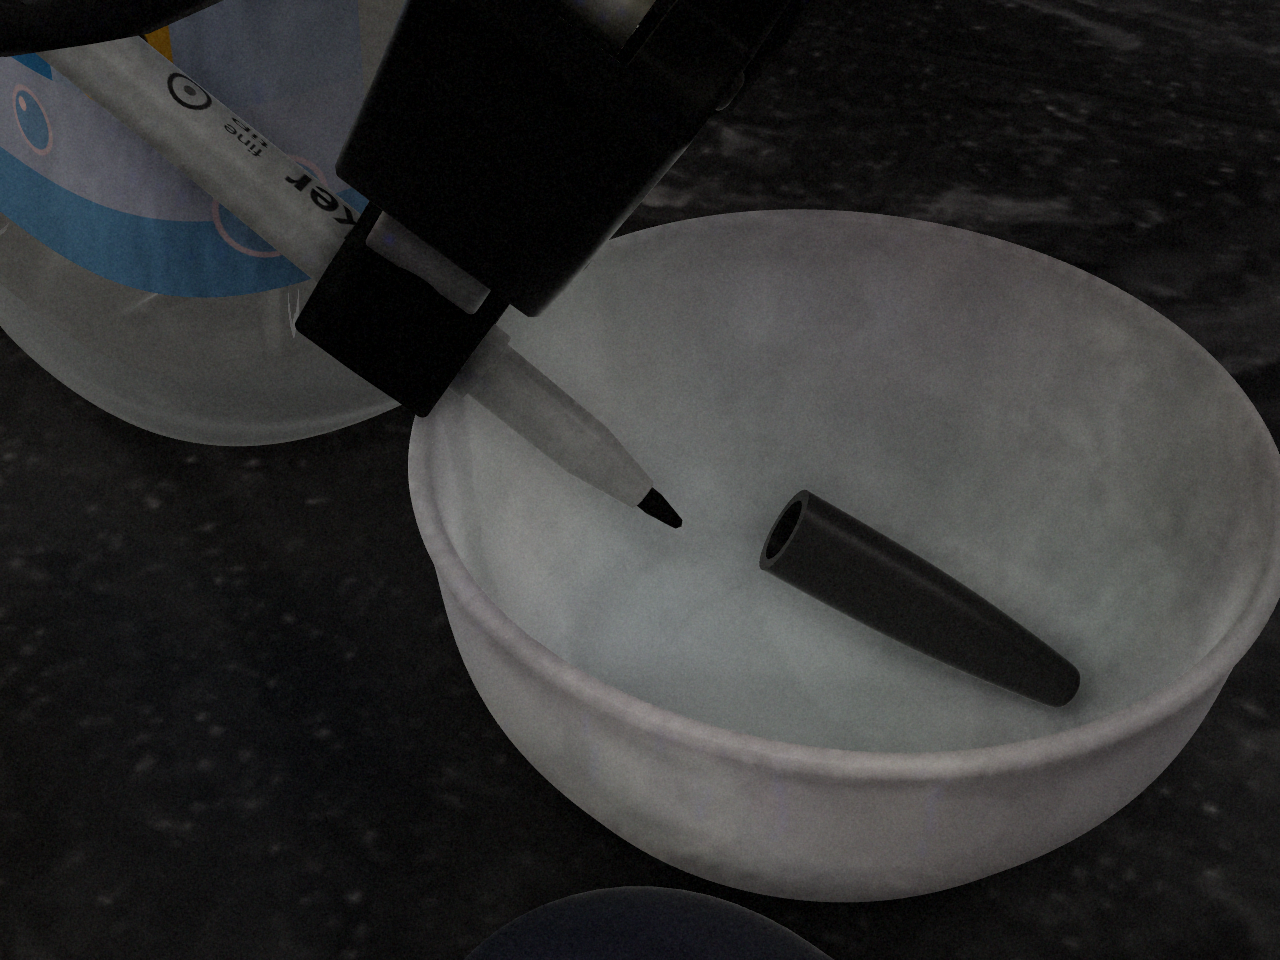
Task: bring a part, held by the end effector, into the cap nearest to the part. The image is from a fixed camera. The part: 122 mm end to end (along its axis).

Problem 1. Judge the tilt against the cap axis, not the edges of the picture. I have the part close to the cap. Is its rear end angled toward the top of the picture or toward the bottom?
Top

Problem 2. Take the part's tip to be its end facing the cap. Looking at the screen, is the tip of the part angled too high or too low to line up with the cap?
Too low

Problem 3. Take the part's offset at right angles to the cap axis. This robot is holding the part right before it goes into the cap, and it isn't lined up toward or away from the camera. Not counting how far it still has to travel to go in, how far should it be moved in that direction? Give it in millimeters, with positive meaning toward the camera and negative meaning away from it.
-1 mm

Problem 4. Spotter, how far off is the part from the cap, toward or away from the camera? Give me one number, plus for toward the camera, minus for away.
+1 mm

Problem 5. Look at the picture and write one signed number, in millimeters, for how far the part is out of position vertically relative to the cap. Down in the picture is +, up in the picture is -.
+7 mm

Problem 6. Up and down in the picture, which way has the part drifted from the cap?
Down
